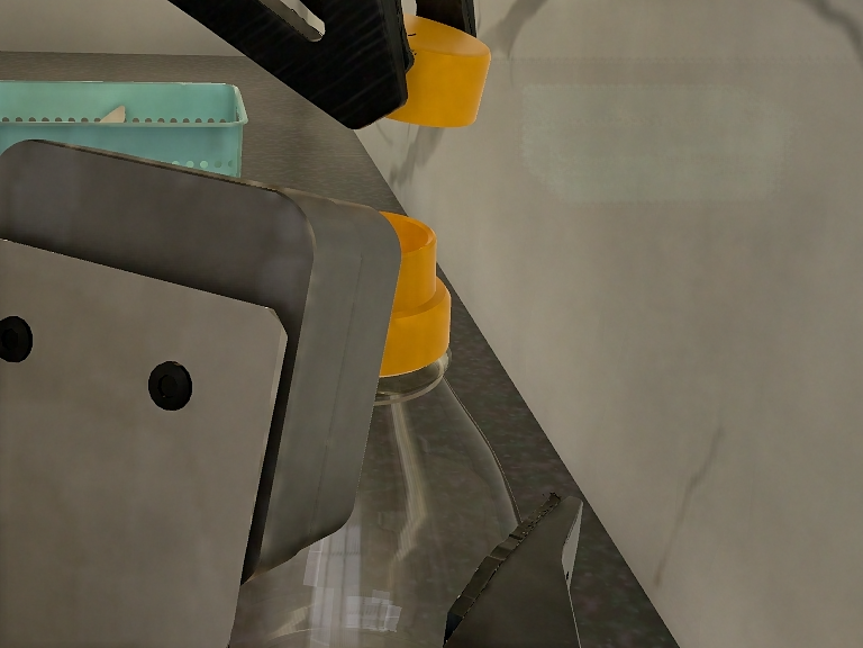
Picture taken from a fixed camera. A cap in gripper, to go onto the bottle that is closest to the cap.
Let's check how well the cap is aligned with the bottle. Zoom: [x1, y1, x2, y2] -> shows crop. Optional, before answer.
[180, 0, 600, 420]
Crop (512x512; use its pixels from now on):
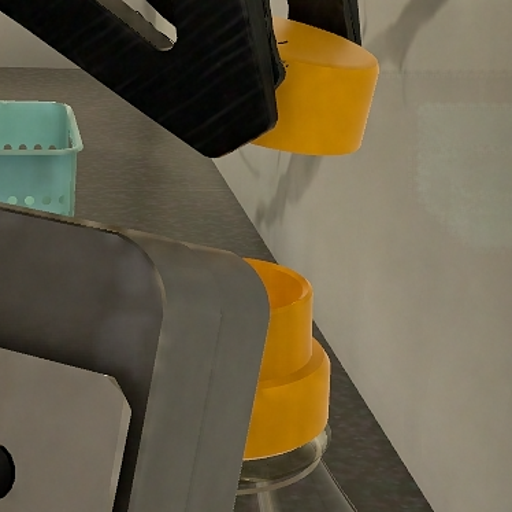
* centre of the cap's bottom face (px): (265, 121)
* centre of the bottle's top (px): (226, 283)
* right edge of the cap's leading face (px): (360, 144)
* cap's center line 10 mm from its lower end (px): (280, 54)
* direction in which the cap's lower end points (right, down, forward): [-0.24, 0.87, 0.43]
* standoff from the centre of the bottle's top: 20 mm
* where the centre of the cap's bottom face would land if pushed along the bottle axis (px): (258, 250)
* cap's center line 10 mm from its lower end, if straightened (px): (268, 52)

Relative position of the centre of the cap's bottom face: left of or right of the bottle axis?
right

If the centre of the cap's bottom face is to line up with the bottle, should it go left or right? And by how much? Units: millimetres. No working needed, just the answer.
5 mm left

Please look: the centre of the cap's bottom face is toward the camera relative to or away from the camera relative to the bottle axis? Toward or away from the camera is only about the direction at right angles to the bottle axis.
away

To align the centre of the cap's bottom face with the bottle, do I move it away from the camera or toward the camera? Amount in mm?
15 mm toward

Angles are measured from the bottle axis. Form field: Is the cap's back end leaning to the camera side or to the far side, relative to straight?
The back end leans 2.0° to the camera side.

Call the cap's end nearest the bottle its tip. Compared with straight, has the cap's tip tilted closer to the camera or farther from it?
Farther from the camera.

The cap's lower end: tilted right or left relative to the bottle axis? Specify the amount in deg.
10.2° left
